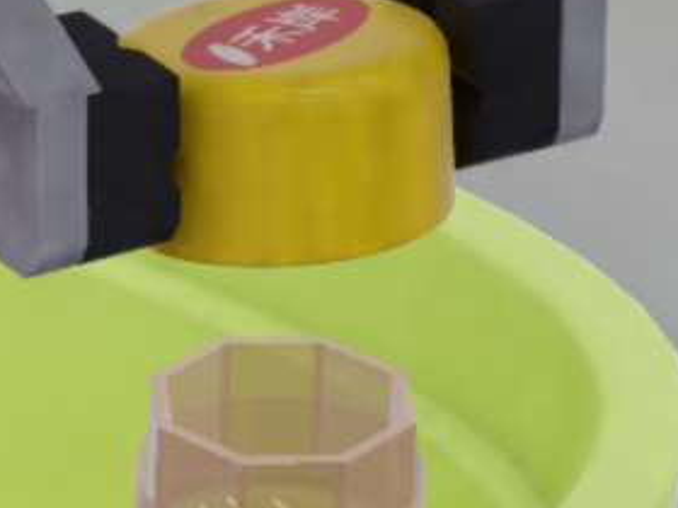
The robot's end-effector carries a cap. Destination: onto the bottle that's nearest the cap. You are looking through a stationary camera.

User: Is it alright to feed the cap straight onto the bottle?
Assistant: No. Swing the cap's top 5° right and 8° towards the camera, pivoting on its bottom. Then push it straight on.
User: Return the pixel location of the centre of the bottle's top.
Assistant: [280, 398]
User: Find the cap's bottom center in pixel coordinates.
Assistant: [284, 210]
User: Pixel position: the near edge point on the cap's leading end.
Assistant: [280, 269]
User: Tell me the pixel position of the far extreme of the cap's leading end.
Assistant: [288, 154]
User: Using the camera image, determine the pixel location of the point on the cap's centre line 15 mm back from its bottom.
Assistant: [276, 53]
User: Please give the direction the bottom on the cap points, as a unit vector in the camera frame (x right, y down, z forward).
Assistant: [0.05, 0.93, 0.36]
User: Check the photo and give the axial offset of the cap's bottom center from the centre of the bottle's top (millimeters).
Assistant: 19.7 mm
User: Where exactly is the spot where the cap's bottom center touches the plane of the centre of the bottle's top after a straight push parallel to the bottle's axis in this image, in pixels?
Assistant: [277, 398]
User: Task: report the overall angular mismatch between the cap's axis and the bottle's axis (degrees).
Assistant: 10°
